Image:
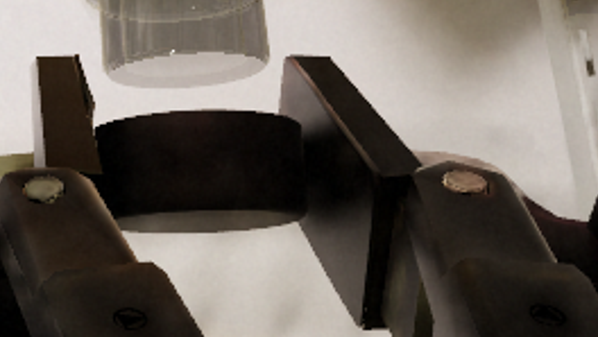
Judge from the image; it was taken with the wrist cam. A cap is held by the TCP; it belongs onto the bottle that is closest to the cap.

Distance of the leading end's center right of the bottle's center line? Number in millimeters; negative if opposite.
0.4

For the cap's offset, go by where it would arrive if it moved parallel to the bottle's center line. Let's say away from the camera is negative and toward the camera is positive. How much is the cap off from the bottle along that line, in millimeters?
+3.1 mm

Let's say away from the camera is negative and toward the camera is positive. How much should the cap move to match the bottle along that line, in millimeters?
-3.1 mm

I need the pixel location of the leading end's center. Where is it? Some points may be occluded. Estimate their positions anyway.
[192, 131]

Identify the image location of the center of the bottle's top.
[185, 73]

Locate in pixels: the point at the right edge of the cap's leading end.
[301, 126]

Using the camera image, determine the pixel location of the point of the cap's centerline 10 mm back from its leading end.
[197, 202]

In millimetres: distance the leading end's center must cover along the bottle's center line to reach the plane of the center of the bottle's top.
9.2 mm

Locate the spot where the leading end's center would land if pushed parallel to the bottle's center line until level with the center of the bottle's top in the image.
[187, 68]

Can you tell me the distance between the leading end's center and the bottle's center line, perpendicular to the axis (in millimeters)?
3.1 mm
